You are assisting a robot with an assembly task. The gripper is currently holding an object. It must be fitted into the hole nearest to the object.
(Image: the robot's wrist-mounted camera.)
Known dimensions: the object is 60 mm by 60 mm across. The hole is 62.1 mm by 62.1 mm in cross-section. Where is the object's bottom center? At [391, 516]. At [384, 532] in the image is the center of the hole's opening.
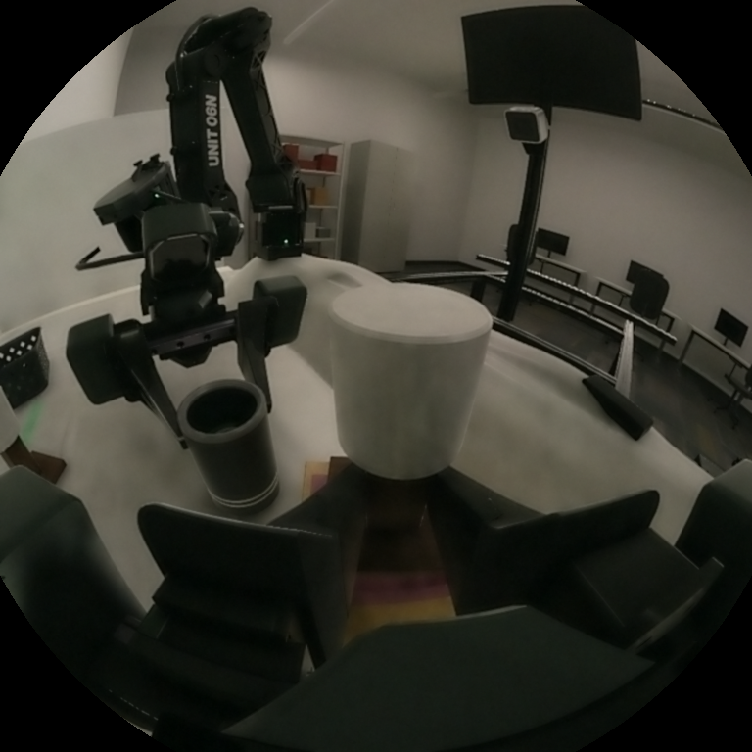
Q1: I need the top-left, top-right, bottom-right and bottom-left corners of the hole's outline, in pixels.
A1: [323, 483], [431, 482], [457, 581], [320, 591]

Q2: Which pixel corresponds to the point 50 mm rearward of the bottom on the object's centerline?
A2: [399, 440]

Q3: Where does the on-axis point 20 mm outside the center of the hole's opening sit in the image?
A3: [390, 512]

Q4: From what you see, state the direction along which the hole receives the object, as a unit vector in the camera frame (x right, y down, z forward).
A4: [-0.10, 0.84, 0.53]

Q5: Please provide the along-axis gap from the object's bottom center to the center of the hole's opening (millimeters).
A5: 18.3 mm

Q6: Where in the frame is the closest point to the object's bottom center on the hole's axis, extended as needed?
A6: [389, 514]

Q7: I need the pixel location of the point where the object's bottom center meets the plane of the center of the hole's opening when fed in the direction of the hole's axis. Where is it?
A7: [386, 533]

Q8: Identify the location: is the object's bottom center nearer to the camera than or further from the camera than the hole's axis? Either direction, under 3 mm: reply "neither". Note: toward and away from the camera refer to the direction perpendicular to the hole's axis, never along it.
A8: neither

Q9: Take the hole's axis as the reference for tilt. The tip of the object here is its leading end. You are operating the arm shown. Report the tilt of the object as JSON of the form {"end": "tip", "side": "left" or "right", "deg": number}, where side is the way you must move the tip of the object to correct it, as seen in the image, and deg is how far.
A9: {"end": "tip", "side": "left", "deg": 5}

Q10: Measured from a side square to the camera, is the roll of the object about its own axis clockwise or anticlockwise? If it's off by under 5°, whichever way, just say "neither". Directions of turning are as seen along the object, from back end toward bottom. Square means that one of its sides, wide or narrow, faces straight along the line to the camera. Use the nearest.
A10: anticlockwise

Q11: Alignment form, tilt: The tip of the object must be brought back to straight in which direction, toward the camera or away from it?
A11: The tip must be brought back 2° toward the camera.

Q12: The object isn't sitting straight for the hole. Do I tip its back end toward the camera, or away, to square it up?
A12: Away

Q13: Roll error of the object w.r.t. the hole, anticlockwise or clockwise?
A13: clockwise

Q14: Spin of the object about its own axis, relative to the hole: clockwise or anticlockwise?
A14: clockwise

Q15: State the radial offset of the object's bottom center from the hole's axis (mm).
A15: 1.1 mm
